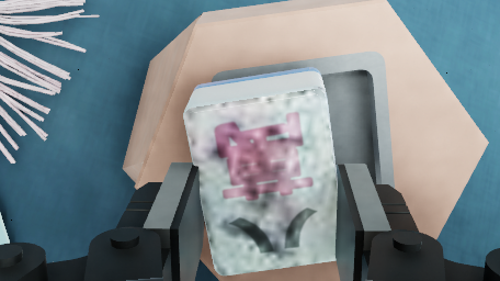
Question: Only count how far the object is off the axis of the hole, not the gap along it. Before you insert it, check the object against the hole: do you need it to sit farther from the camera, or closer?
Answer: Farther
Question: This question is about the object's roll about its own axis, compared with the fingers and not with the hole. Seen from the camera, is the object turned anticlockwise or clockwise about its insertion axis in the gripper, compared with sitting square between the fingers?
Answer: Anticlockwise
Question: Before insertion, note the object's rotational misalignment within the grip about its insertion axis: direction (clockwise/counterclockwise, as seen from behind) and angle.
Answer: Counterclockwise, 9.3°
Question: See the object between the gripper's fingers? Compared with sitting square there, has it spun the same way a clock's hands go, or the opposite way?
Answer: It has spun the opposite way to a clock's hands, by 9.3°.
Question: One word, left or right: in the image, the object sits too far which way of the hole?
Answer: left
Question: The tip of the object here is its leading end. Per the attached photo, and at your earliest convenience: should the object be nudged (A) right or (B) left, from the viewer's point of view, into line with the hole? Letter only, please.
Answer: A
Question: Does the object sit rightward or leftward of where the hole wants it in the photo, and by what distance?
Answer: Leftward, 10.5 mm
